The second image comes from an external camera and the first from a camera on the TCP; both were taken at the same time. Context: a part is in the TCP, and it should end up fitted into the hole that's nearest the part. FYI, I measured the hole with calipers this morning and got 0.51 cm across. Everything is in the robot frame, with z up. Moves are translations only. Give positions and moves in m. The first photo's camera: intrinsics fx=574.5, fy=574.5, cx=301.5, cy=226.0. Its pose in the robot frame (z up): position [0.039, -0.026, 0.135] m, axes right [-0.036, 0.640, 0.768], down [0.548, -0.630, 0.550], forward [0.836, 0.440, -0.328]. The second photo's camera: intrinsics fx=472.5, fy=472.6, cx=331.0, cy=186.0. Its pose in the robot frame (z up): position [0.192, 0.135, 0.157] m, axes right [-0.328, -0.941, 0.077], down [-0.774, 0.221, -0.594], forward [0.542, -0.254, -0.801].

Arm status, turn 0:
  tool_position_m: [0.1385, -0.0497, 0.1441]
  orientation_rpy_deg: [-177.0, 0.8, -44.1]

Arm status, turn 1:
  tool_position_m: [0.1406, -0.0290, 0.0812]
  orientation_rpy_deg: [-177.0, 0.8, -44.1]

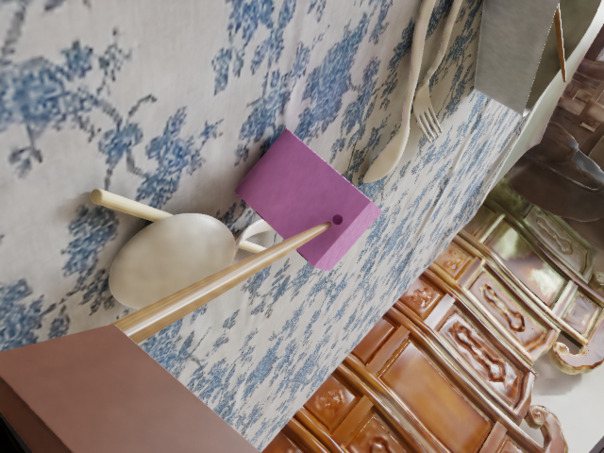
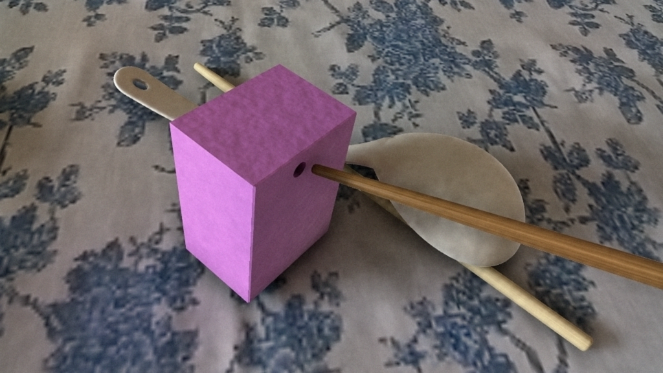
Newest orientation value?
[-177.0, 0.8, -44.1]
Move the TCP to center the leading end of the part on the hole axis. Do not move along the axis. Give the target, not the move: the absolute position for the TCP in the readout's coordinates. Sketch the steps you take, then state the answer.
Now at [0.1406, -0.0290, 0.0812]
Move by [-0.0021, 0.0034, 0.0018]
x: 0.1406 - 0.0021 = 0.1385
y: -0.0290 + 0.0034 = -0.0256
z: 0.0812 + 0.0018 = 0.0830
So: [0.1385, -0.0256, 0.0830]
